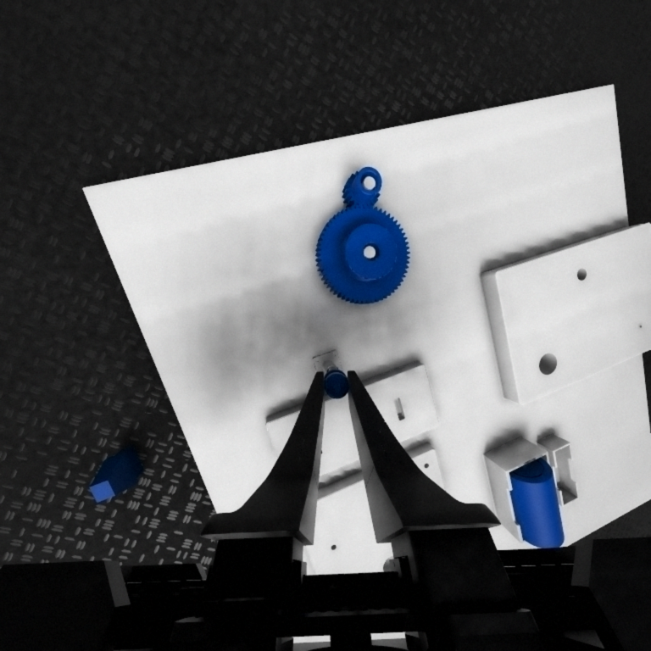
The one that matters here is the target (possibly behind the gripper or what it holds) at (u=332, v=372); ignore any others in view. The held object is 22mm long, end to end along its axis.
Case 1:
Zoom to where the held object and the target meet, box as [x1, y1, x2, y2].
[280, 340, 380, 440]
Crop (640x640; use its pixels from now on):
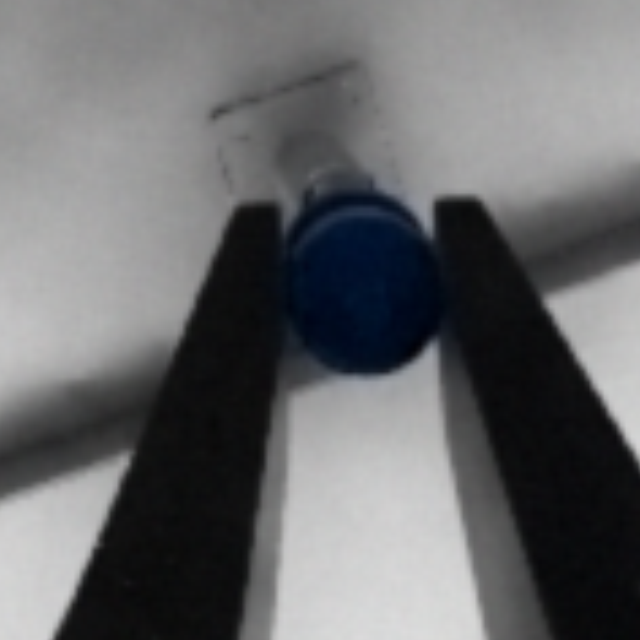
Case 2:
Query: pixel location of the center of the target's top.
(340, 205)
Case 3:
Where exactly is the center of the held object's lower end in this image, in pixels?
(355, 264)
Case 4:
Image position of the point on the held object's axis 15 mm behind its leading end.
(366, 297)
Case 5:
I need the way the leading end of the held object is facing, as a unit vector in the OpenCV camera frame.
[-0.02, 0.06, 1.00]
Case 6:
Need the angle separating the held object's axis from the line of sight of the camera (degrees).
11
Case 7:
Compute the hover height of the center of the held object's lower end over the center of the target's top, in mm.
4.1
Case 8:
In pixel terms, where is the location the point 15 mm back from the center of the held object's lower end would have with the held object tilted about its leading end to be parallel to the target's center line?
(394, 321)
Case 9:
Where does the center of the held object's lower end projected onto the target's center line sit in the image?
(349, 218)
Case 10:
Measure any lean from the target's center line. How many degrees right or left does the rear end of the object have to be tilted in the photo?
9° right.
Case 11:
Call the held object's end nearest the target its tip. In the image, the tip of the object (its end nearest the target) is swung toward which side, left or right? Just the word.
right
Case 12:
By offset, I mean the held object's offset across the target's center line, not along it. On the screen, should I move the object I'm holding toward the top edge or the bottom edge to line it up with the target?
top
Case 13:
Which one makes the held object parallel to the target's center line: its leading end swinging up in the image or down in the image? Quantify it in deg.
8° up
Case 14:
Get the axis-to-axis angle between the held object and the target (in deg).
12
